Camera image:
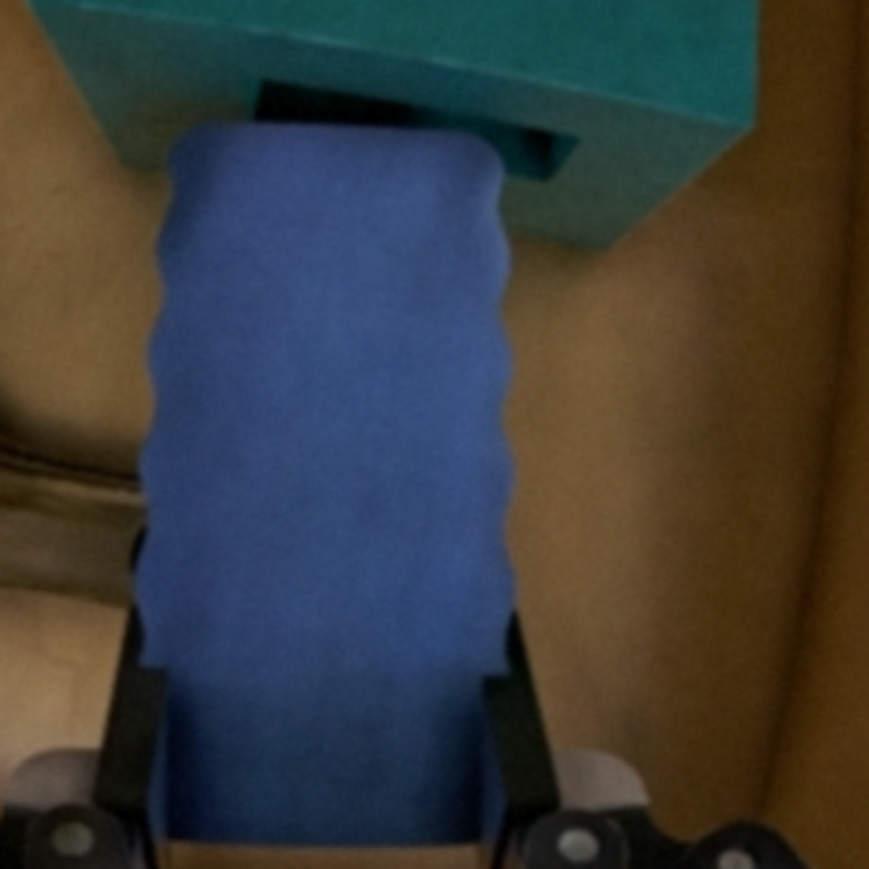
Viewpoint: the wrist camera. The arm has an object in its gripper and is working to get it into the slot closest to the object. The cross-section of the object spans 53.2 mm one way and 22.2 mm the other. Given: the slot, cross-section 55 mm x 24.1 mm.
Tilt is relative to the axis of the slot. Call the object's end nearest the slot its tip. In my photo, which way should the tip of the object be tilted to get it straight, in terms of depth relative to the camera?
Toward the camera

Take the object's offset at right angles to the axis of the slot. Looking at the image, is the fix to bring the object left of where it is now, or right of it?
The fix is to bring it right.

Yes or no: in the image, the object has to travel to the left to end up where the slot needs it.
No

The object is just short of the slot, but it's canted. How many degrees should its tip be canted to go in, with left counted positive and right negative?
-8°

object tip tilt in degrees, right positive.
-8
